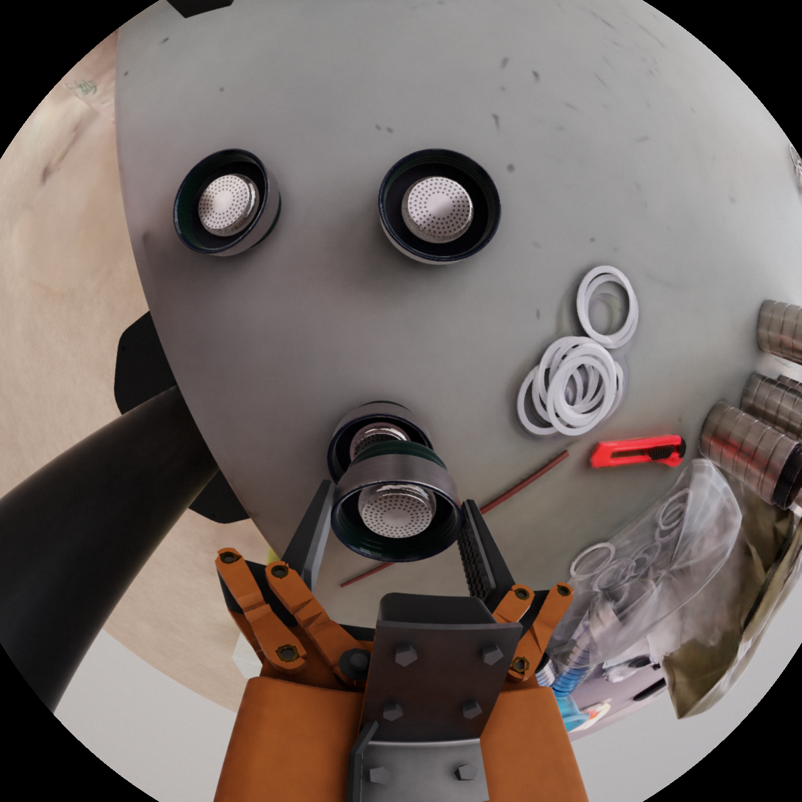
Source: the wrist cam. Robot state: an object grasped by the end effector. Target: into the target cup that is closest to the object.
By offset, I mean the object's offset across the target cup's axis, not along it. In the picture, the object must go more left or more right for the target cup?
More left
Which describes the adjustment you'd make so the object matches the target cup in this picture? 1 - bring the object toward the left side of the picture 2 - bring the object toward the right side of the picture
1
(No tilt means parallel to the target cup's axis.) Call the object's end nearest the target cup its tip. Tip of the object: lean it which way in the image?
Left
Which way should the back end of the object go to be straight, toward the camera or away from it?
Toward the camera, by 11°.
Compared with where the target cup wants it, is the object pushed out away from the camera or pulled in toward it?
Pushed out
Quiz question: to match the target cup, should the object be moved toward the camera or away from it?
Toward it
